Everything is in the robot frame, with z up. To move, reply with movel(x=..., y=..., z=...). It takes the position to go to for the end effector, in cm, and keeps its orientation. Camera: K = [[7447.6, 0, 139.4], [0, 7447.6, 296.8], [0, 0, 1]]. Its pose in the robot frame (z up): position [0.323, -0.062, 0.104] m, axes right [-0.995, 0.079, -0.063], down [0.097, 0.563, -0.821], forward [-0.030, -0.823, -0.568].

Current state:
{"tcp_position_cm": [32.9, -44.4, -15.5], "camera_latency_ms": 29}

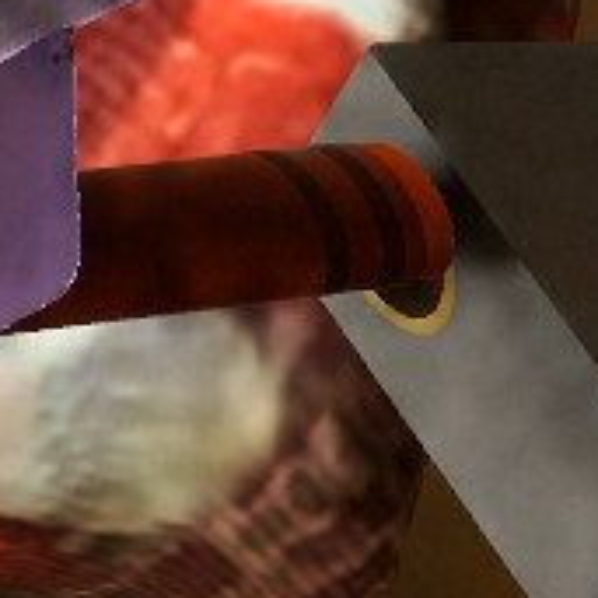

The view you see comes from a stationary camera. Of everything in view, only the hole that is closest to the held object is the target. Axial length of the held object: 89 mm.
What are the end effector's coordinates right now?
[32.9, -44.4, -15.5]
